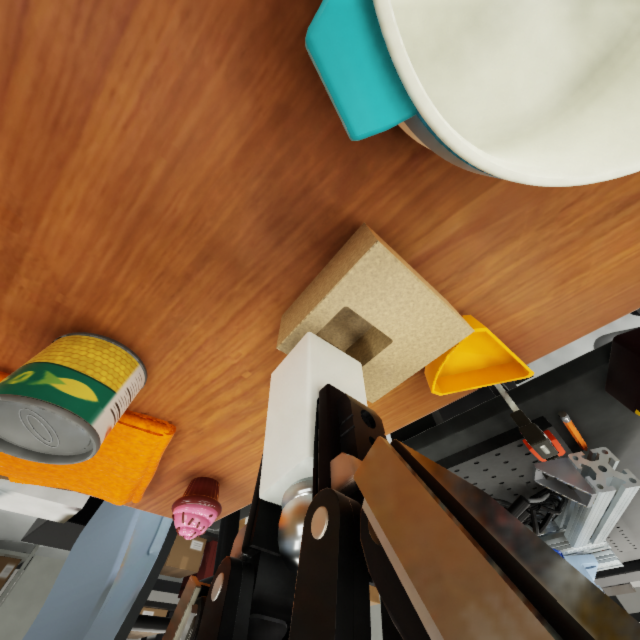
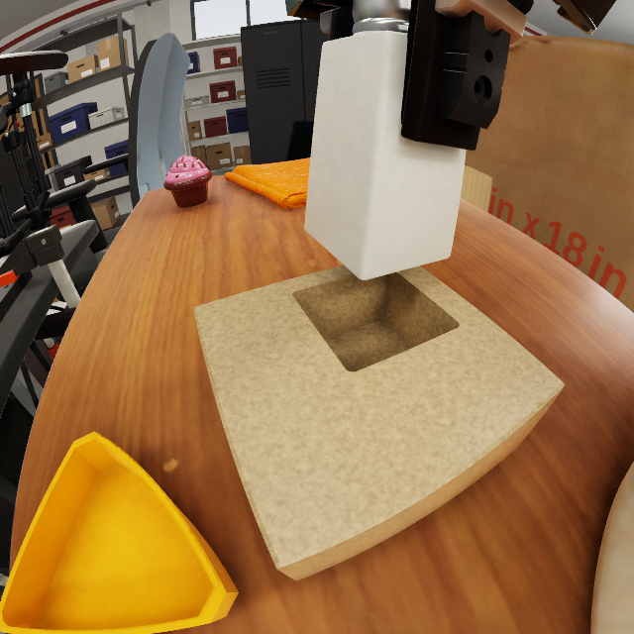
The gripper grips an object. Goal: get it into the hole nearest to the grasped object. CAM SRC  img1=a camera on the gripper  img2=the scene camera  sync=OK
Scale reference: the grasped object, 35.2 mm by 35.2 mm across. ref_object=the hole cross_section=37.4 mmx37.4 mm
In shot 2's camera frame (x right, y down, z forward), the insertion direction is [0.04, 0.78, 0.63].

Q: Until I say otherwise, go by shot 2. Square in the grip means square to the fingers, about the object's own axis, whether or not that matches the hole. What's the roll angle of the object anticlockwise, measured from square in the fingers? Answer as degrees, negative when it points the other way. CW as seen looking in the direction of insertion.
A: 1
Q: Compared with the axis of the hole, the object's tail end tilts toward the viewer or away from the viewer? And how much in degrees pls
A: toward, 1°
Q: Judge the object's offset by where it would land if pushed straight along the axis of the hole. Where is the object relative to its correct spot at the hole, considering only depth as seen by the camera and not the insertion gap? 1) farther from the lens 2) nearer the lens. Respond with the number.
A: 1
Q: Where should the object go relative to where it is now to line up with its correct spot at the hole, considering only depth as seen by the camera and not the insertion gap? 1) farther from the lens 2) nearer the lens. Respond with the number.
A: 2
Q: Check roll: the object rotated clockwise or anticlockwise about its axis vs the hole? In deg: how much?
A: anticlockwise, 2°
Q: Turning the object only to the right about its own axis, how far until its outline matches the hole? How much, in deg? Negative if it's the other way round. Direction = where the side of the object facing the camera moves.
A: -2
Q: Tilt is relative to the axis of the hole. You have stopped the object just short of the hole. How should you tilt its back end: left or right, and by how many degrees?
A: Left, 4°
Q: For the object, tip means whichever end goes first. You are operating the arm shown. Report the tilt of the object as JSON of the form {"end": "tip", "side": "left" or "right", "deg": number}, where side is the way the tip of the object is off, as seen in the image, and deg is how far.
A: {"end": "tip", "side": "left", "deg": 4}
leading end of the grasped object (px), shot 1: (315, 368)
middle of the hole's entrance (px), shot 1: (347, 345)
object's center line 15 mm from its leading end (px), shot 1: (316, 389)
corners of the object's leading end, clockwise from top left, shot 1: (308, 329), (362, 362), (322, 400), (270, 374)
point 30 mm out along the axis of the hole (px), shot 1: (354, 386)
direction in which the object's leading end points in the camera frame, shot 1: [-0.03, -0.50, 0.87]
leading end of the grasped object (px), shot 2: (375, 242)
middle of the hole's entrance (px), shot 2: (373, 308)
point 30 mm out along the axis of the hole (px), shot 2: (380, 209)
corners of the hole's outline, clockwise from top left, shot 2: (290, 292), (388, 265), (462, 325), (349, 374)
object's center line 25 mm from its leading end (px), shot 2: (385, 166)
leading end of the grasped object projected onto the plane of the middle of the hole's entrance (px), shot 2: (373, 274)
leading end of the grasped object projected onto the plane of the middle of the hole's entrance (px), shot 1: (315, 353)
